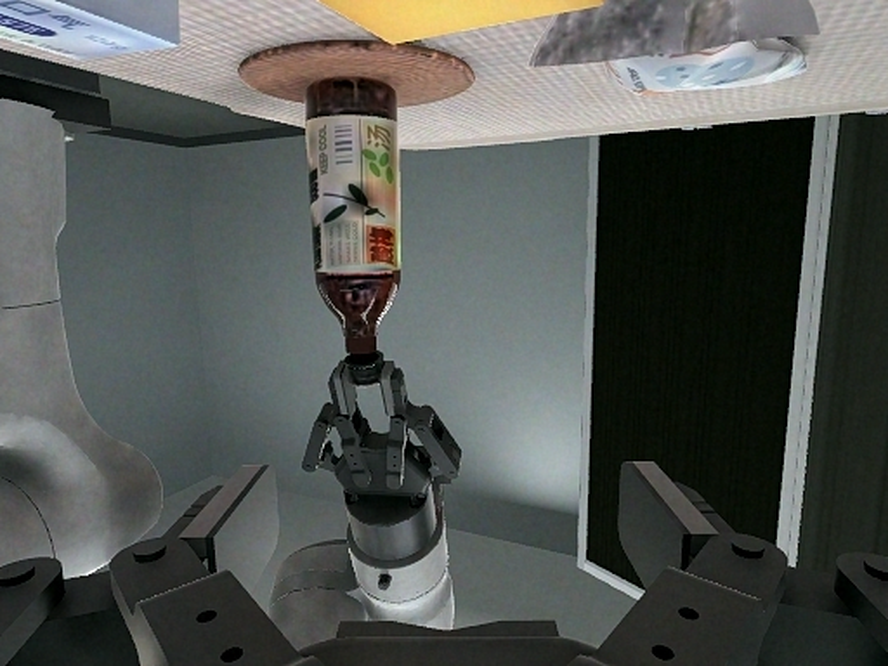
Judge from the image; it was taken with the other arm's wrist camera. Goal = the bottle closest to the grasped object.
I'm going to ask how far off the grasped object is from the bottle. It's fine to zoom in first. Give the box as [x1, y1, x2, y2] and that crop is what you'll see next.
[270, 250, 450, 430]
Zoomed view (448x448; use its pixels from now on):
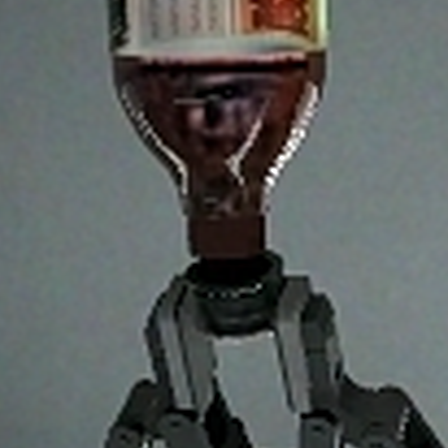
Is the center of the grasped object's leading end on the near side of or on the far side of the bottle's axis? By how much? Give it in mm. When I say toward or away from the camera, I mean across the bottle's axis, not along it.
Hard to tell from this view: probably between 20.0 mm to the near side and 8.0 mm to the far side. I'd look again from closer, or from another side.
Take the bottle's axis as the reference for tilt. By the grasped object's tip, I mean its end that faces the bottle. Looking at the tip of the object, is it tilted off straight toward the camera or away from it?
Toward
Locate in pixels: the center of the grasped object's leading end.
[234, 268]
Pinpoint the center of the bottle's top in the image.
[227, 251]
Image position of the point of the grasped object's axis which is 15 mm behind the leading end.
[240, 313]
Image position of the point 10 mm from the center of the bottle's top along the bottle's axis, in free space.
[228, 284]
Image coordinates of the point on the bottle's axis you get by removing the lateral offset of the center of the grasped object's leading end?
[227, 267]
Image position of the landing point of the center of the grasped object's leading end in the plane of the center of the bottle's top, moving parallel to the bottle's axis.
[233, 253]
